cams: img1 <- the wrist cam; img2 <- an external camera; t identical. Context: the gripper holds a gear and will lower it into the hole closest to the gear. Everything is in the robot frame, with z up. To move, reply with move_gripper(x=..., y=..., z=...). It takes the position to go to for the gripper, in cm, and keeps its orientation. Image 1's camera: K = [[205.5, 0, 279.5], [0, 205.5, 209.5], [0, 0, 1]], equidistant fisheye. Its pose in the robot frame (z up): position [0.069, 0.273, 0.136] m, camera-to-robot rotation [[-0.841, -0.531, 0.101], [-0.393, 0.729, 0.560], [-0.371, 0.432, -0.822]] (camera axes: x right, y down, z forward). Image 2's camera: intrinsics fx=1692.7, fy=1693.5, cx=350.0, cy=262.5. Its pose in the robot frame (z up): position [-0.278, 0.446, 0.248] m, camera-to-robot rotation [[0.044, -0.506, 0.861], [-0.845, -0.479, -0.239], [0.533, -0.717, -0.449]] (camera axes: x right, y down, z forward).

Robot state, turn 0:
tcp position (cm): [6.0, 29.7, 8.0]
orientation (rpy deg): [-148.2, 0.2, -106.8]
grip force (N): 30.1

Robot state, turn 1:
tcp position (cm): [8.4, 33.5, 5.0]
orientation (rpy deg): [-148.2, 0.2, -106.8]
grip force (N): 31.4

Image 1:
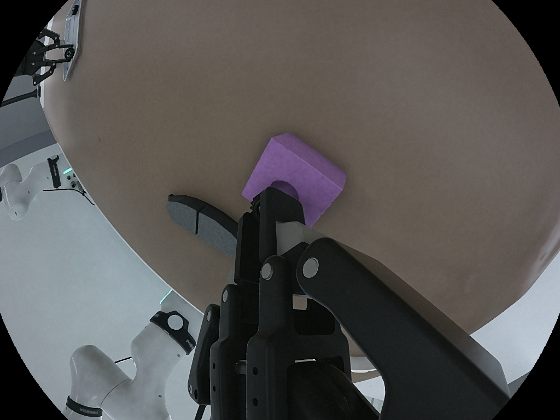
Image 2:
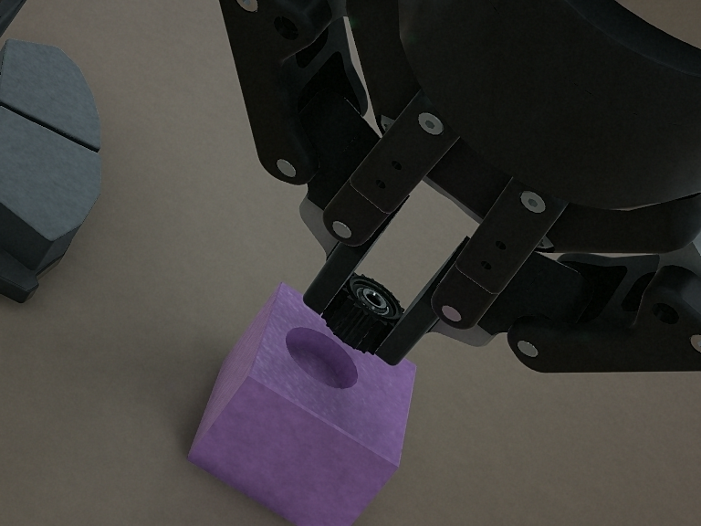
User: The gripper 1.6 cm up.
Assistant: move_gripper(x=8.4, y=33.5, z=6.6)
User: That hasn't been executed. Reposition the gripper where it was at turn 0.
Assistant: move_gripper(x=6.0, y=29.7, z=8.0)
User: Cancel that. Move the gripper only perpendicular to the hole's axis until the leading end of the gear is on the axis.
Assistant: move_gripper(x=8.4, y=33.7, z=5.0)
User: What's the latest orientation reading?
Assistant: [-148.2, 0.2, -106.8]
